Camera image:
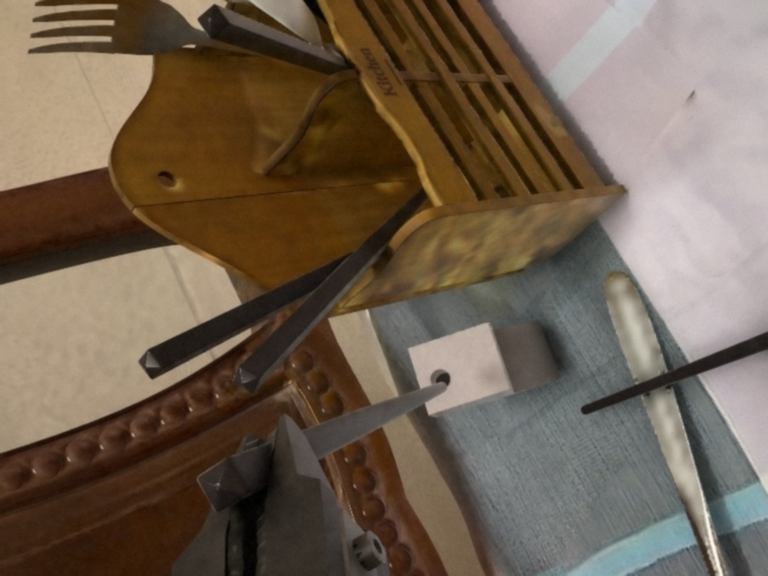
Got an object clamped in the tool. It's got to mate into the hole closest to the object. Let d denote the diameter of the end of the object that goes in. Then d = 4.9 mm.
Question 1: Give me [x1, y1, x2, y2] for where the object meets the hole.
[400, 350, 500, 450]
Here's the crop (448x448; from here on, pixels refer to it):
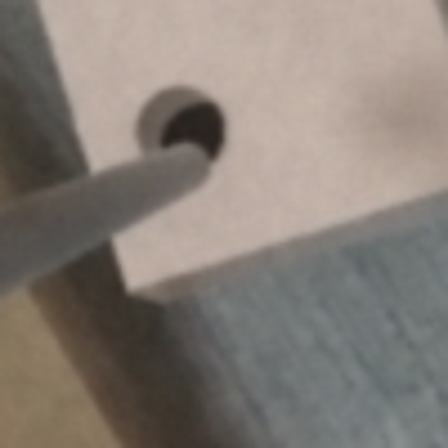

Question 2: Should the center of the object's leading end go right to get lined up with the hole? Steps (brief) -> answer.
Leading end at (189, 166), hole at (180, 130)
Gap along the axis ≈ 27.7 mm
Pushed straight in, it lands at (219, 183)
Its miss has a component of 38.7 px right
Scale that way ≈ 9.84 px/mm
Offset = 38.7 / 9.84 = 3.9 mm
Final answer: no

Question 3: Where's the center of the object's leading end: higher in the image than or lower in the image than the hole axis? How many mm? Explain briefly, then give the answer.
Leading end at (189, 166), hole at (180, 130)
Gap along the axis ≈ 27.7 mm
Pushed straight in, it lands at (219, 183)
Its miss has a component of 53.6 px down in the image
Scale that way ≈ 9.91 px/mm
Offset = 53.6 / 9.91 = 5.4 mm
Final answer: 5.4 mm lower

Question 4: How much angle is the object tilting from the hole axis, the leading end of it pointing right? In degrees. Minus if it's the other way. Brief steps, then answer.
Leading end at (189, 166)
50 mm back along its center line: (97, 206)
If it were straight, that would be at (121, 126)
The difference has a component of 24.8 px left
At about 12.02 px/mm, that's 24.8 / 12.02 = 2.1 mm
Its tail end leans asin(2.1 / 50) = 2° that way, so its leading end points right
Final answer: 2

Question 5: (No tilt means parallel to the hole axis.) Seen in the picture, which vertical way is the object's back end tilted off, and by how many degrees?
Down, 8°

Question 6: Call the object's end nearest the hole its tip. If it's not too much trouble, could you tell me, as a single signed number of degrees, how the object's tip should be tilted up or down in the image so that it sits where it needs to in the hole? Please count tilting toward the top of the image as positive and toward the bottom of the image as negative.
-8°
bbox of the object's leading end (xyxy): [165, 141, 213, 190]
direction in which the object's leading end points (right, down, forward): [0.21, 0.04, 0.98]
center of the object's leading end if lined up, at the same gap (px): (147, 109)
